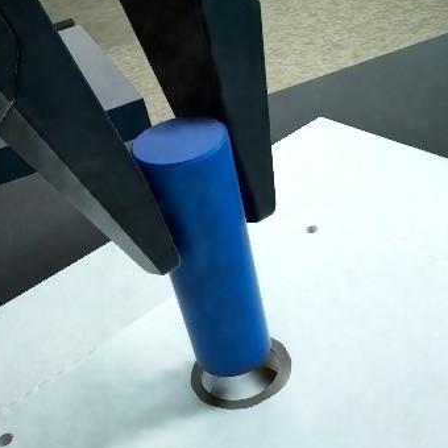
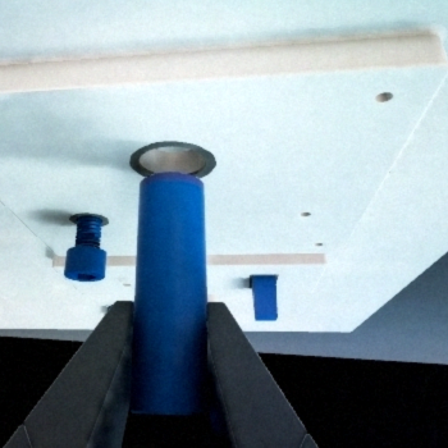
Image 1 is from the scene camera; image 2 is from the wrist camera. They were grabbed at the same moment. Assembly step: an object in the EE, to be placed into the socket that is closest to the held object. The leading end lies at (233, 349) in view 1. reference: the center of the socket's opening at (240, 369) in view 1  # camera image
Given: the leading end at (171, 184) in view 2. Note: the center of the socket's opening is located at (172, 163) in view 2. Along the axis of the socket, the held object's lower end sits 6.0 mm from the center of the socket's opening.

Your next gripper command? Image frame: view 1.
It's lined up and straight, so slide it straight in.
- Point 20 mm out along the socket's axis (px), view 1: (219, 299)
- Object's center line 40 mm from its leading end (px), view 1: (190, 188)
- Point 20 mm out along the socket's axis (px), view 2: (171, 239)
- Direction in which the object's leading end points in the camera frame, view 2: [0.03, -0.88, 0.48]
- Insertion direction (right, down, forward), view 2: [0.03, -0.86, 0.51]
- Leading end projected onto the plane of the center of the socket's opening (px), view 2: (172, 162)
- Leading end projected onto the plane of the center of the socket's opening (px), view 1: (239, 368)
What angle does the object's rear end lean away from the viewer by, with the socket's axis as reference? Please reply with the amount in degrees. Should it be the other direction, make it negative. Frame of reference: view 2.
+1.9
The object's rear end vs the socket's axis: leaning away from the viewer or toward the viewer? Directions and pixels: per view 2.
Away
